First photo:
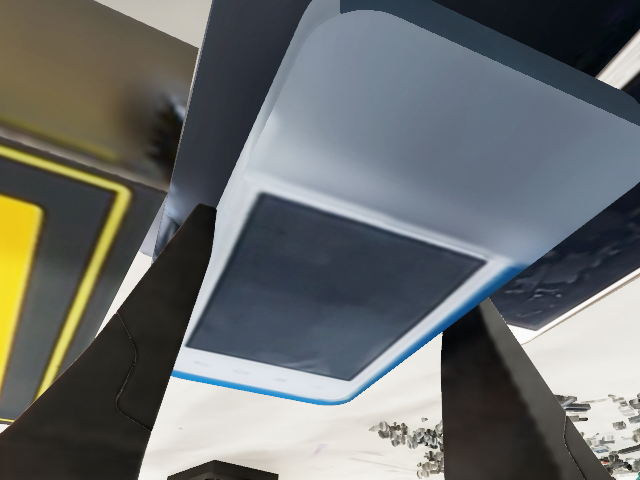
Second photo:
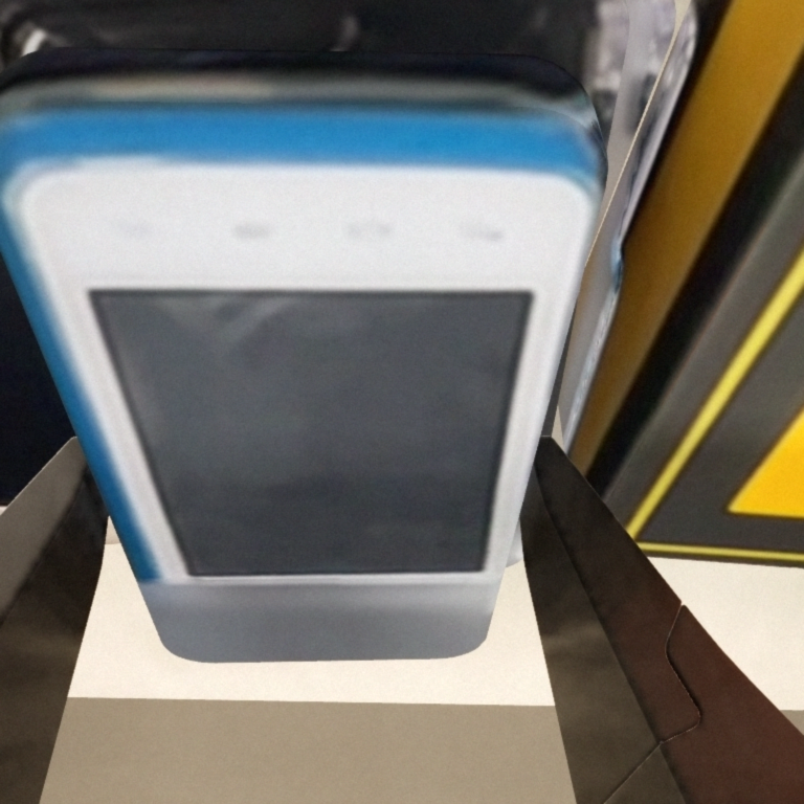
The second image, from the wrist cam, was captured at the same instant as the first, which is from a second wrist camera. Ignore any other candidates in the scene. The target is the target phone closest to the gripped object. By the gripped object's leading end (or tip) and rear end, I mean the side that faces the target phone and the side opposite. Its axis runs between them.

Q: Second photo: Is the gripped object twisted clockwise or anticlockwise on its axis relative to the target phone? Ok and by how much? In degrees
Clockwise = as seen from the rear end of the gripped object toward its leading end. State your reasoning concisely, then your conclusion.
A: Across its leading end, its midline runs from [108, 431] to [520, 429]
Matched to the target phone, that would run from [110, 438] to [521, 423]
So it's rolled about 3° clockwise
Final answer: 3° clockwise

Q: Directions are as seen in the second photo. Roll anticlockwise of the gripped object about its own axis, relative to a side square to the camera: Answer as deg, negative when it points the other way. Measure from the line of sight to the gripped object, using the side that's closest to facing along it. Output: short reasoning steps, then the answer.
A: Across its leading end, its midline runs from [108, 431] to [520, 429]
Square to the camera, that would run from [105, 425] to [518, 436]
So it's rolled about 3° anticlockwise
Final answer: 3

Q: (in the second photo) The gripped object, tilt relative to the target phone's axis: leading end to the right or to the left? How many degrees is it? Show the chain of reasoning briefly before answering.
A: Leading end at [316, 430]
10 mm back along its center line: [315, 486]
If it were straight, that would be at [312, 486]
The difference has a component of 2.7 px to the right
At about 7.02 px/mm, that's 2.7 / 7.02 = 0.4 mm
Its rear end leans asin(0.4 / 10) = 2° that way, so its leading end points to the left
Final answer: 2° left

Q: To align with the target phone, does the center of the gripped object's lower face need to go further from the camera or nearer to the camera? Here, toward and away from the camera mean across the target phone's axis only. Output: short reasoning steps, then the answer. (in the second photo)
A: The second photo: leading end at [316, 430], target phone at [341, 379]
The first photo: leading end at [338, 257], target phone at [342, 173]
Let g be the gap along the axis, d the offset away from the second photo's camera, and s the offset to the right in the second photo
s ≈ -3.4 mm
In the second photo it looks 7.8 mm out along the axis: 0.77 g + 0.64 d + 0.01 s = 7.8
In the first photo it looks 19.4 mm out along the axis: 0.72 g - 0.59 d - 0.36 s = 19.4
Solving: g = 17.8 mm, d = -9.1 mm
Final answer: Further

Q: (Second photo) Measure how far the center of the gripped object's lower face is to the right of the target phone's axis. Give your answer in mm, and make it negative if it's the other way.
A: -3.4

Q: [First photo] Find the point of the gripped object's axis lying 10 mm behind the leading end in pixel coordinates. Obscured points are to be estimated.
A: [338, 293]

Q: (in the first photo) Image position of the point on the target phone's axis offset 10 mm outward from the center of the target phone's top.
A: [343, 205]

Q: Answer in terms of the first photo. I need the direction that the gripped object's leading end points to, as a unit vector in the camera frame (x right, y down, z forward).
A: [0.03, -0.79, 0.62]

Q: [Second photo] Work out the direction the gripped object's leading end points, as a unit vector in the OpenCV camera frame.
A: [-0.03, -0.78, 0.62]

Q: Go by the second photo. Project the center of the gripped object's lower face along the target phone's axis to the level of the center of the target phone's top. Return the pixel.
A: [323, 342]

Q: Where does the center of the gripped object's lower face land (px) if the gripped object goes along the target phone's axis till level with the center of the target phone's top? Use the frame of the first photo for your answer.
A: [336, 200]
